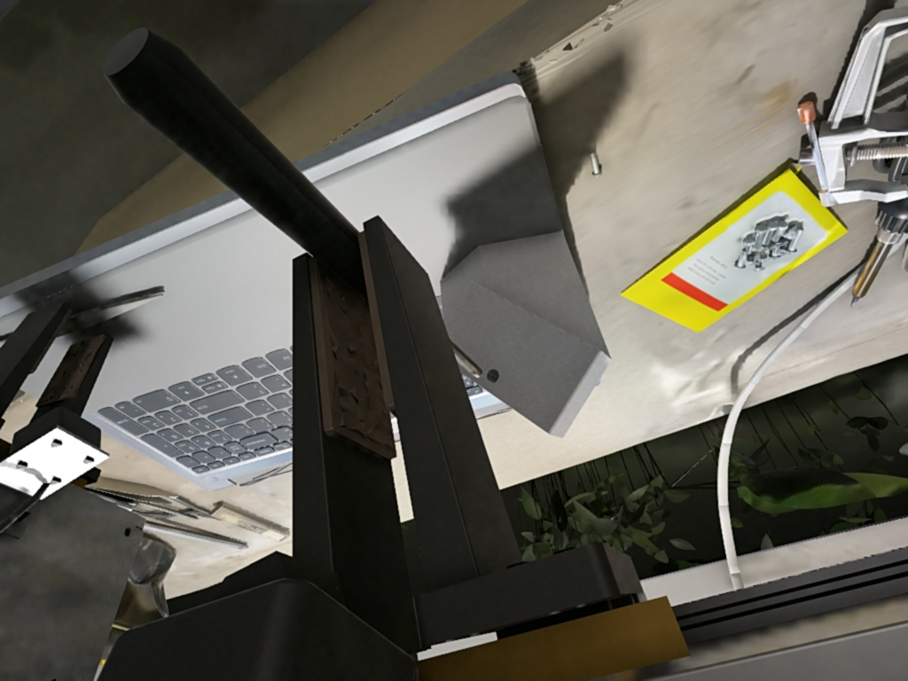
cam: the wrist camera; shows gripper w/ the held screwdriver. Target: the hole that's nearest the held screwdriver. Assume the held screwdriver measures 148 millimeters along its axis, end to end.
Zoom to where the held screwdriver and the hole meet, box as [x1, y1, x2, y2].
[420, 320, 540, 440]
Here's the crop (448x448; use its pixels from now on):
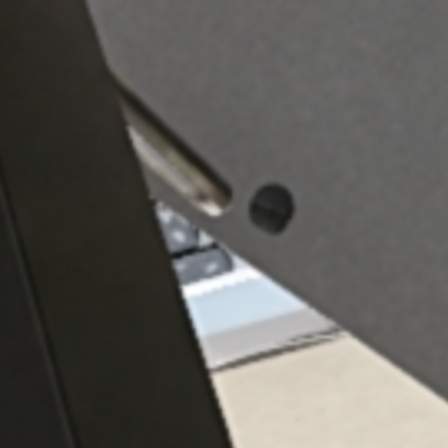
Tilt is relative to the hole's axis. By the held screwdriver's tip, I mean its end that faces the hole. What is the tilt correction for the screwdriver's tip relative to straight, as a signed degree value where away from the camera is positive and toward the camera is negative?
-2°
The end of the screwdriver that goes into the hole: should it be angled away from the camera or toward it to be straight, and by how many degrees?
Toward the camera, 2°
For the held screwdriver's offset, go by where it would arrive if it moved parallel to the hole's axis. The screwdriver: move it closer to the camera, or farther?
Farther
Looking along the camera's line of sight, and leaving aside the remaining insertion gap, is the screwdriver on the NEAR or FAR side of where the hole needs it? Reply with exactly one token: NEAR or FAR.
NEAR
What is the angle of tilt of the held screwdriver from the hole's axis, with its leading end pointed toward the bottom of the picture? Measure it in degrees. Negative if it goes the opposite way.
+9
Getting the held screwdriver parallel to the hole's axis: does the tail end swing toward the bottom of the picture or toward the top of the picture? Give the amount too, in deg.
9° down
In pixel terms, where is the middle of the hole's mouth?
(272, 209)
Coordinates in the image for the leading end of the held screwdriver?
(230, 209)
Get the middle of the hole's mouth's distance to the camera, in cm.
21.8 cm
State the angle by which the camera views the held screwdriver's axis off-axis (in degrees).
28
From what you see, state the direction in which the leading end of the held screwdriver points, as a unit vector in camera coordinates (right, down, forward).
[0.39, 0.38, 0.84]
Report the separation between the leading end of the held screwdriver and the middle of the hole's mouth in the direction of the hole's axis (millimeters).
21.1
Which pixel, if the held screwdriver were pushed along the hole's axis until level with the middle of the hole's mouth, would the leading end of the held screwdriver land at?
(313, 245)
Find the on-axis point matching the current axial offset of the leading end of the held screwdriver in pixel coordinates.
(186, 172)
